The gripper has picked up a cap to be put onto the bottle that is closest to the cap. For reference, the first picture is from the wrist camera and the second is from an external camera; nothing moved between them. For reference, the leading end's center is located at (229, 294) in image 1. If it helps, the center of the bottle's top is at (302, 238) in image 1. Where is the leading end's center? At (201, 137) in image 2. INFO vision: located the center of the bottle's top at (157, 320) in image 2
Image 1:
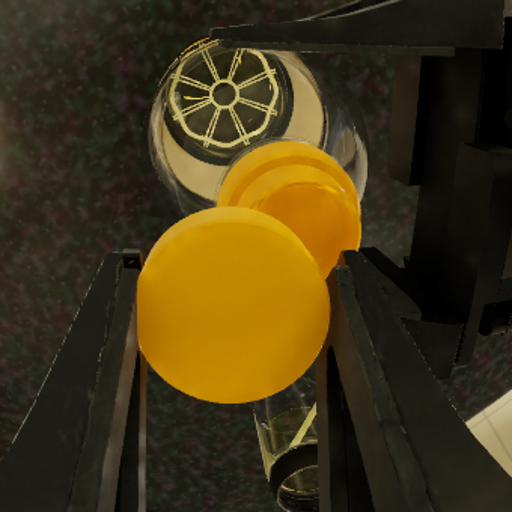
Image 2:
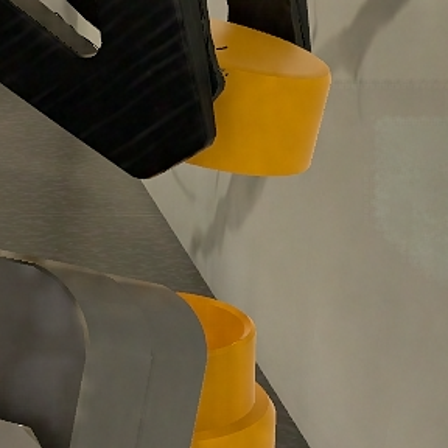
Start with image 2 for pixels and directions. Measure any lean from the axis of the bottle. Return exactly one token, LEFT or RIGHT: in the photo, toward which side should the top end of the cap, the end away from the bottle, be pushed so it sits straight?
LEFT
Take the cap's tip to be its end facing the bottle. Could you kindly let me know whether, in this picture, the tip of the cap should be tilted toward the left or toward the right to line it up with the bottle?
The tip should be tilted toward the right.
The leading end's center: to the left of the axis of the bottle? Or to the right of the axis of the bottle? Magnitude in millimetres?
Right, 4.6 mm
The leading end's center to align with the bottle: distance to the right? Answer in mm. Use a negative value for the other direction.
-4.6
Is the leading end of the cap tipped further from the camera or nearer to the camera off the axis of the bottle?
Further
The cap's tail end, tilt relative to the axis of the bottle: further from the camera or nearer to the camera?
Nearer
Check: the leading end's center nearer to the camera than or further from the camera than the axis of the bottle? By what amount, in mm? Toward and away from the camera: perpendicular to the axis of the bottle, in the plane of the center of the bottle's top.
Further, 15.3 mm
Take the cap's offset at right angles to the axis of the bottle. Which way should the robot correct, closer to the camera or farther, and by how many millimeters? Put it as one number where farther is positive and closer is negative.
-15.3 mm
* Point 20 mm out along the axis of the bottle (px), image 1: (325, 280)
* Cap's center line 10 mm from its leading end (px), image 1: (231, 312)
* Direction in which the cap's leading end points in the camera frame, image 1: [-0.06, 0.02, 1.00]
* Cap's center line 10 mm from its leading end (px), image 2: (219, 62)
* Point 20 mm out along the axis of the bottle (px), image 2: (163, 164)
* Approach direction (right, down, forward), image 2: [-0.06, 0.91, 0.42]
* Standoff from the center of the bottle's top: 19.9 mm
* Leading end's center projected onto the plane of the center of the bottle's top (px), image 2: (194, 283)
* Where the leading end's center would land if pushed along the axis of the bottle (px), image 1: (222, 249)
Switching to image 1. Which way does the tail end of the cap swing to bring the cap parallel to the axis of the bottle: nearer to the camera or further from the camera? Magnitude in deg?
Further, 10 deg
